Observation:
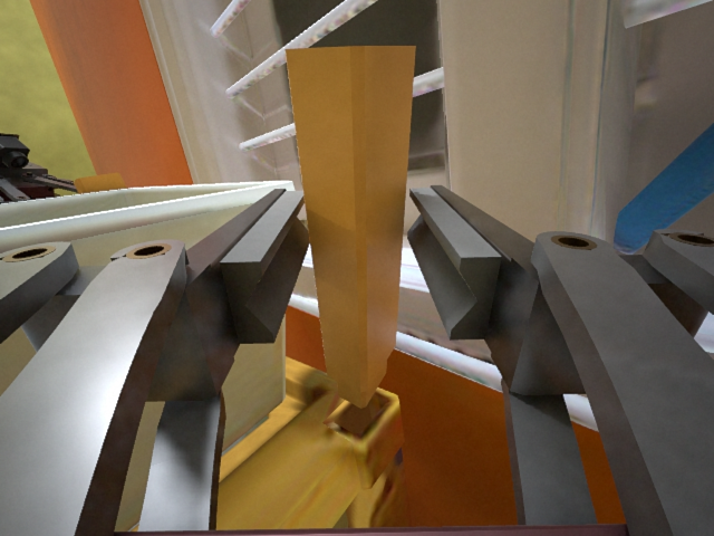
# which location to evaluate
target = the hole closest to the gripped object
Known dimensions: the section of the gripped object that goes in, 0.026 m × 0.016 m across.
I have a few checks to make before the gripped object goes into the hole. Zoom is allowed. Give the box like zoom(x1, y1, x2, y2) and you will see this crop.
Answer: zoom(250, 170, 520, 440)
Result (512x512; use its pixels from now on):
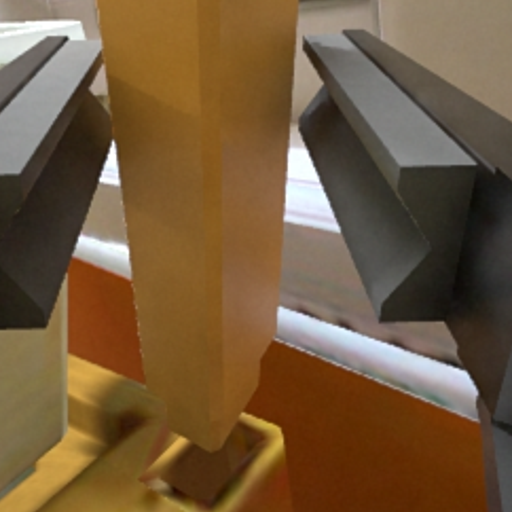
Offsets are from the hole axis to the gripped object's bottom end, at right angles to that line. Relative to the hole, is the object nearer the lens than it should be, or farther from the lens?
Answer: Farther
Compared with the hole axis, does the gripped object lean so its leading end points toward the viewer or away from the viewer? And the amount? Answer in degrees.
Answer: Away, 18°
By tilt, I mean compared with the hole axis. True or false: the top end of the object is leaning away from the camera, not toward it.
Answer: False
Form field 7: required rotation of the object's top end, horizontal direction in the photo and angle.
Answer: Left, 5°
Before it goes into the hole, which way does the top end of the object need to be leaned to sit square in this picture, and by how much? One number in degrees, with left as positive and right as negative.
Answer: 5°
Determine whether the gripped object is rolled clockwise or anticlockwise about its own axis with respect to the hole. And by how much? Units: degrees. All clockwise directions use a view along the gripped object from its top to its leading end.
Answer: Anticlockwise, 7°
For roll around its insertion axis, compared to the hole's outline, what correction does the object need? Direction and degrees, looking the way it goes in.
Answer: Clockwise 7°
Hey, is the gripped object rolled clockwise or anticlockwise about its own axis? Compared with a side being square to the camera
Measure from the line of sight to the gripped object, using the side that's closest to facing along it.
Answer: Clockwise
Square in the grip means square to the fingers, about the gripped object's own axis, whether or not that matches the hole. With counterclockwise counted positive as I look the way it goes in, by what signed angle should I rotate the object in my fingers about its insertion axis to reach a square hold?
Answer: 31°
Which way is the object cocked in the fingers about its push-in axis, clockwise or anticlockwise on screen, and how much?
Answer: clockwise, 31°
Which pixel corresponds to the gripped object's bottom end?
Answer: (214, 402)
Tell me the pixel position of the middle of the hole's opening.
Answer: (211, 455)
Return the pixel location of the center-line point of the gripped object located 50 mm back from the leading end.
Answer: (210, 265)
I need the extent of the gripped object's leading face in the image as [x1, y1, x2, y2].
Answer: [163, 357, 261, 455]
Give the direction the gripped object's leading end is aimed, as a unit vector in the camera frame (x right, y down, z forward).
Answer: [0.03, 0.82, 0.57]
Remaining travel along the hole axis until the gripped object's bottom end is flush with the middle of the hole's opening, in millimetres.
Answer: 12.2 mm
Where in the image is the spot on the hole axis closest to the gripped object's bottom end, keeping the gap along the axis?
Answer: (204, 417)
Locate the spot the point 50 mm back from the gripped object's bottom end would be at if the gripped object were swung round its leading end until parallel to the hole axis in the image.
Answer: (185, 233)
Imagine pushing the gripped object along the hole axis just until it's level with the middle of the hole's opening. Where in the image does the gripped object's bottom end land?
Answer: (220, 438)
